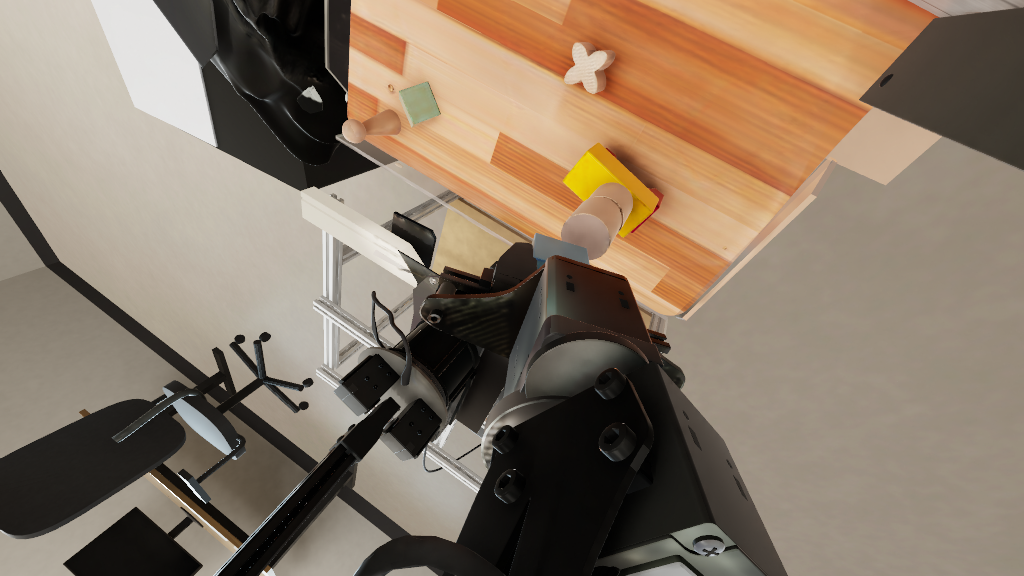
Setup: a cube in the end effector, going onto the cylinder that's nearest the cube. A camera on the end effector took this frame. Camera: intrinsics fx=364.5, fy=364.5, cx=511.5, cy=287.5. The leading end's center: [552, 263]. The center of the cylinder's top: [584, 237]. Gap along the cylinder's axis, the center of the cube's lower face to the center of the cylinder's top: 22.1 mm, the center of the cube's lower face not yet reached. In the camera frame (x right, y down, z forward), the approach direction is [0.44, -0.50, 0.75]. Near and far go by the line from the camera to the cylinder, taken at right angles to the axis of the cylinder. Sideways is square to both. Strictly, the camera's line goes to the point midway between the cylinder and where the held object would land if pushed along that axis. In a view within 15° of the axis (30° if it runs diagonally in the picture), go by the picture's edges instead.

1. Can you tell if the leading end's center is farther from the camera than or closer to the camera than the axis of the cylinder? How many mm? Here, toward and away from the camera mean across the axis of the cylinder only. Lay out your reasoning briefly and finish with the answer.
Leading end at [552, 263], cylinder at [584, 237]
Gap along the axis ≈ 22.1 mm
Pushed straight on, it lands at [565, 246]
Its miss has a component of 18.8 px farther from the camera
Scale that way ≈ 1.51 px/mm
Offset = 18.8 / 1.51 = 12.5 mm
Answer: 12.5 mm farther
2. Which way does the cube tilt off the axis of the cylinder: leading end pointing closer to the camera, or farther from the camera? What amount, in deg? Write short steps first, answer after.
Leading end at [552, 263]
10 mm back along its center line: [551, 272]
If it were straight, that would be at [545, 272]
The difference has a component of 2.9 px closer to the camera
At about 1.53 px/mm, that's 2.9 / 1.53 = 1.9 mm
Its rear end leans asin(1.9 / 10) = 11° that way, so its leading end points farther from the camera
Answer: 11° farther
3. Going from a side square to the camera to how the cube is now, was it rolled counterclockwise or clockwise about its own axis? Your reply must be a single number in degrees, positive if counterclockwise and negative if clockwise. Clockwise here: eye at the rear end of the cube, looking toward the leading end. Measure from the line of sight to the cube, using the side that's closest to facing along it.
-19
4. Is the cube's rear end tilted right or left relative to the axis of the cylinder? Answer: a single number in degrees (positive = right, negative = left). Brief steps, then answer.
Leading end at [552, 263]
10 mm back along its center line: [551, 272]
If it were straight, that would be at [545, 272]
The difference has a component of 5.5 px right
At about 1.89 px/mm, that's 5.5 / 1.89 = 2.9 mm
Its rear end leans asin(2.9 / 10) = 17° that way, so its leading end points left
Answer: 17
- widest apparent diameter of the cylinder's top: 51 px
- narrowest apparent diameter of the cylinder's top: 45 px
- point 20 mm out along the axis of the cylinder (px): [573, 252]
